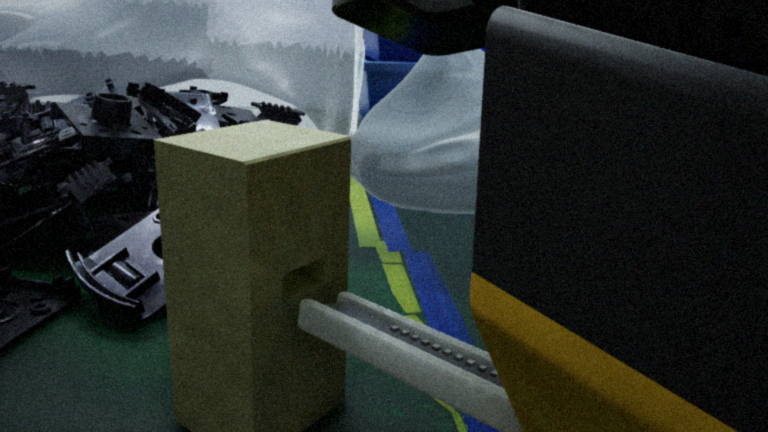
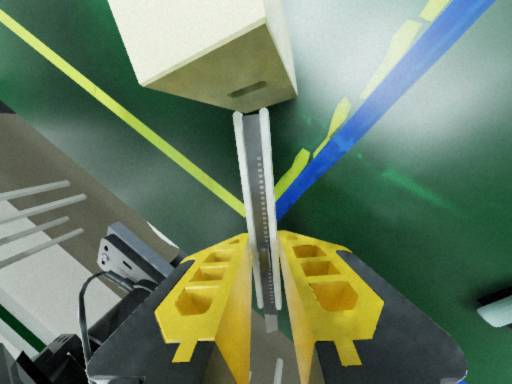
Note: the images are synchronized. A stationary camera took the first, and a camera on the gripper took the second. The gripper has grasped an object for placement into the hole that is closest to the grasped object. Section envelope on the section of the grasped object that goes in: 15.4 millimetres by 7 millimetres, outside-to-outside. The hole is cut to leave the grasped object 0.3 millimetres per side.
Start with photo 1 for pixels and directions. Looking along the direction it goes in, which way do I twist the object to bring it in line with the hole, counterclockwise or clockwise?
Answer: Twist it 10° counterclockwise.
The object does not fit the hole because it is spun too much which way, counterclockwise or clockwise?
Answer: clockwise
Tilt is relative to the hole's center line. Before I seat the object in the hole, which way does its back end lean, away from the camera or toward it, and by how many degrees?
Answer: Toward the camera, by 7 degrees.
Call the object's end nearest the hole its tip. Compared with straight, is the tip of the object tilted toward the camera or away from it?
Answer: The tip is tilted 7° away from the camera.
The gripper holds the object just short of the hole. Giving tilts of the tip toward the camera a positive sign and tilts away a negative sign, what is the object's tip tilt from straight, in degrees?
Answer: -7°
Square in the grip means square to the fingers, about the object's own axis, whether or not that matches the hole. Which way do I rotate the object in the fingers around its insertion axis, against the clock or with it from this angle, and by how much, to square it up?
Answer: With the clock, 7°
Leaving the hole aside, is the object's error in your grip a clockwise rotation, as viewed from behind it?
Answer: No
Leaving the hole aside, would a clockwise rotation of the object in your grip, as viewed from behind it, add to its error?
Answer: No
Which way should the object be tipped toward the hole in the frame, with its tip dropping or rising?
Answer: dropping
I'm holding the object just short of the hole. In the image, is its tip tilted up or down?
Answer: Up
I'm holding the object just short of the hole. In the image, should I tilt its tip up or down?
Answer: Down
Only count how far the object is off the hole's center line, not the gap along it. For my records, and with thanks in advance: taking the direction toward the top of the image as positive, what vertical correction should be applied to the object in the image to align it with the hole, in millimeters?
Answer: +4.9 mm
